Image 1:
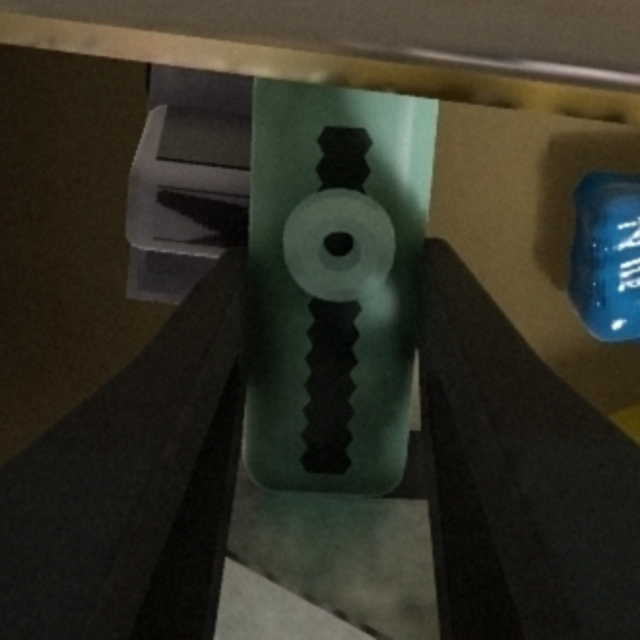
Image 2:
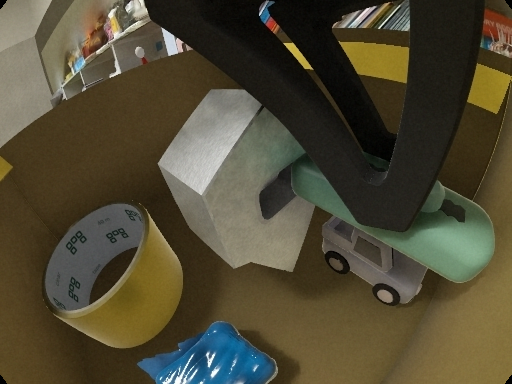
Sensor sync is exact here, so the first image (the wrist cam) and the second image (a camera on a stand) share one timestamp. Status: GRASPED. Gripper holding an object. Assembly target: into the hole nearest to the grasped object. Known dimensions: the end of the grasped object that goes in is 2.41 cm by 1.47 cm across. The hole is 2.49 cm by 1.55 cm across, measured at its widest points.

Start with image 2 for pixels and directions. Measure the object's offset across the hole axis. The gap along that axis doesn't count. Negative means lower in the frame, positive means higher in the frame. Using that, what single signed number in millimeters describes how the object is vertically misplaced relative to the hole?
+10.7 mm
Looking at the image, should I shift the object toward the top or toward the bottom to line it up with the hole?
Shift it toward the bottom of the image.
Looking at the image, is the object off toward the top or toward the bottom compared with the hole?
It's off toward the top of the image.
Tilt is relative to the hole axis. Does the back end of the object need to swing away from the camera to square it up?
No
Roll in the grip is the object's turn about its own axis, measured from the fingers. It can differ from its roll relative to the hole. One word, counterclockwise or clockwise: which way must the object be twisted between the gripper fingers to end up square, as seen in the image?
clockwise
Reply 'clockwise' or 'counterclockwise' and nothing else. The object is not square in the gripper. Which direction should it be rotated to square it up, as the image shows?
clockwise
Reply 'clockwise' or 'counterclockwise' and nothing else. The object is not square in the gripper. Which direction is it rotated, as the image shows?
counterclockwise
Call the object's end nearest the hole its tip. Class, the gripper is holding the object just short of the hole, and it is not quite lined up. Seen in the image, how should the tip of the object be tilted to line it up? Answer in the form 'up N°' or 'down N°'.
down 3°
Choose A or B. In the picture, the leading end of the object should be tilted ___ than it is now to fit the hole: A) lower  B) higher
A
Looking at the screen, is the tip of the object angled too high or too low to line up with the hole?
Too high
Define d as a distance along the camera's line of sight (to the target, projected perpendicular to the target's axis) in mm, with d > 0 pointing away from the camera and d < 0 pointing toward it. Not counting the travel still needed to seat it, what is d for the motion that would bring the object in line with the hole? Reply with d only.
-5.9
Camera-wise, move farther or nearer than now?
Nearer
